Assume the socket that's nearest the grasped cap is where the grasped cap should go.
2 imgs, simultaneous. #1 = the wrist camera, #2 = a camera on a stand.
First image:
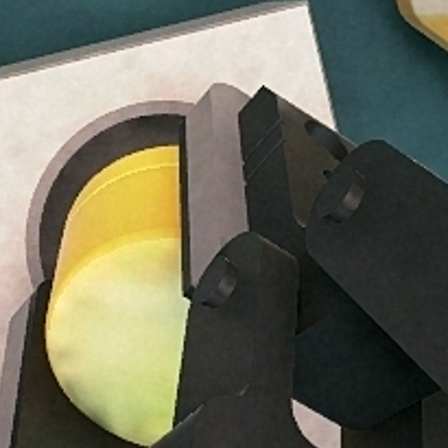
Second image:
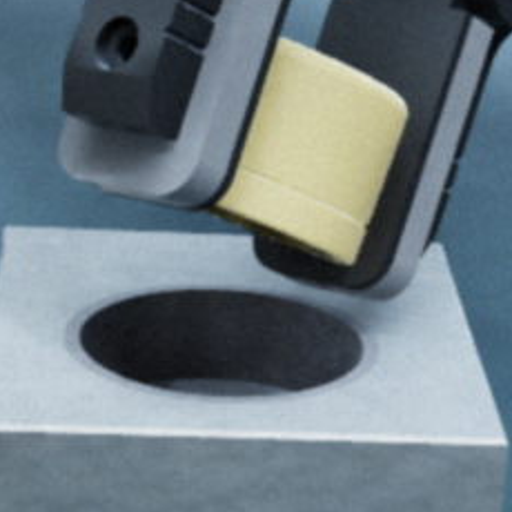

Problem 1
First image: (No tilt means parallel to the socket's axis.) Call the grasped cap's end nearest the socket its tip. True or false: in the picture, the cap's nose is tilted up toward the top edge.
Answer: True

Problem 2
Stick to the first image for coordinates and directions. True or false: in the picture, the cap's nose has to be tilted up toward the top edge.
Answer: False

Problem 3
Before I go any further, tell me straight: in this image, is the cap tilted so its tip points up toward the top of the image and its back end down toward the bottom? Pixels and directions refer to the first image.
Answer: Yes

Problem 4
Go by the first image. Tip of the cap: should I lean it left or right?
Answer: Left.

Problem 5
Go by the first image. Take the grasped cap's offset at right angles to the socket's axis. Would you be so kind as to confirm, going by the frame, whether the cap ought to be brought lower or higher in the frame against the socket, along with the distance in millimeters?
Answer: Lower, 0.6 mm

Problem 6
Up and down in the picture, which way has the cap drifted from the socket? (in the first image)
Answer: Up

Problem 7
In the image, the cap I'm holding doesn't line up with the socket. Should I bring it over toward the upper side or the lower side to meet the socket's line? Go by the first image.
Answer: lower
